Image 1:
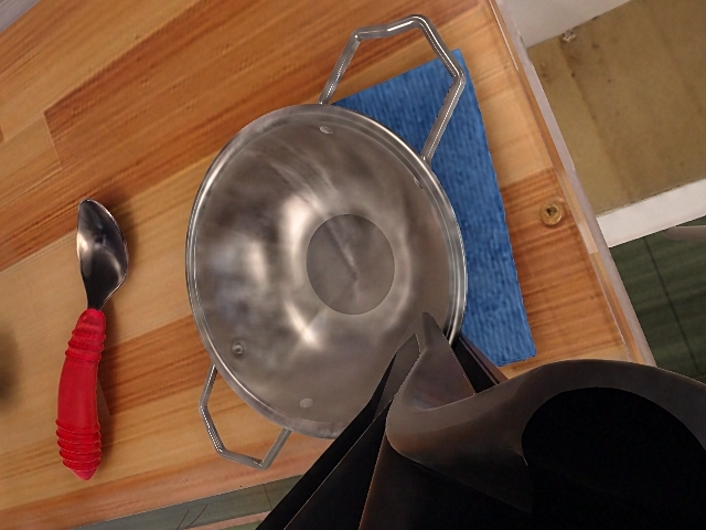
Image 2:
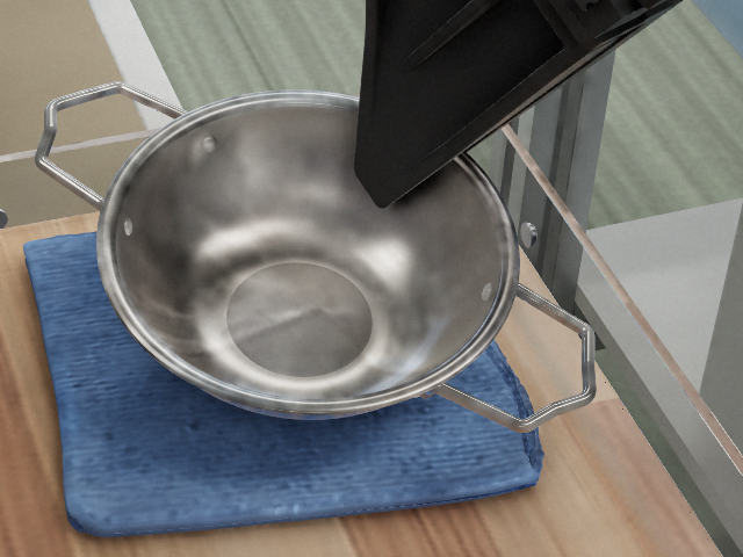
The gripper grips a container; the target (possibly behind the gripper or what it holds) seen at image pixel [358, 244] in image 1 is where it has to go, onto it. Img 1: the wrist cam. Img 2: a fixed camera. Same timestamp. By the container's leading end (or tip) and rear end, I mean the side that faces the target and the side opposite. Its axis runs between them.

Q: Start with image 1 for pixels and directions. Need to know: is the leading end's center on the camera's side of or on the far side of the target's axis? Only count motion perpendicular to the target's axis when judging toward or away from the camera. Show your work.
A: Image 1: leading end at (348, 264), target at (358, 244)
Image 2: leading end at (299, 319), target at (270, 349)
Let g be the gap along the axis, d the offset away from image 1's camera, and s the offset downward in image 1
s ≈ 6.7 mm
In image 1 it looks 4.0 mm out along the axis: 0.32 g + 0.94 d - 0.06 s = 4.0
In image 2 it looks 7.2 mm out along the axis: 0.73 g - 0.68 d + 0.07 s = 7.2
Solving: g = 10.3 mm, d = 1.2 mm
So: far side
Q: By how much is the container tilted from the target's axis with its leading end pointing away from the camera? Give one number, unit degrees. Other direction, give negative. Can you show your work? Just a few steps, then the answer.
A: Leading end at (348, 264)
30 mm back along its center line: (298, 276)
If it were straight, that would be at (312, 271)
The difference has a component of 15.2 px away from the camera
At about 3.15 px/mm, that's 15.2 / 3.15 = 4.8 mm
Its rear end leans asin(4.8 / 30) = 9° that way, so its leading end points towards the camera
So: -9
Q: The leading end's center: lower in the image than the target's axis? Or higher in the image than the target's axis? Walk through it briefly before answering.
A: Leading end at (348, 264), target at (358, 244)
Gap along the axis ≈ 10.3 mm
Pushed straight on, it lands at (358, 262)
Its miss has a component of 18.2 px down in the image
Scale that way ≈ 2.72 px/mm
Offset = 18.2 / 2.72 = 6.7 mm
So: lower
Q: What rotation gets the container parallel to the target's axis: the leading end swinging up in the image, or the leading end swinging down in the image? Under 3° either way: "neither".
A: neither
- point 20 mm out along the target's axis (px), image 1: (338, 246)
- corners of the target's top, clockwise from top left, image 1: (209, 146), (464, 44), (546, 366), (272, 407)
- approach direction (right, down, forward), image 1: [0.33, -0.07, 0.94]
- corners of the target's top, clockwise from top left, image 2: (22, 236), (431, 193), (546, 474), (72, 540)
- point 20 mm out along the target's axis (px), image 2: (272, 287)
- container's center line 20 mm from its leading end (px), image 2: (305, 266)
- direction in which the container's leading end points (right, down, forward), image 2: [-0.10, 0.64, 0.76]
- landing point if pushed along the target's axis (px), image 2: (298, 351)
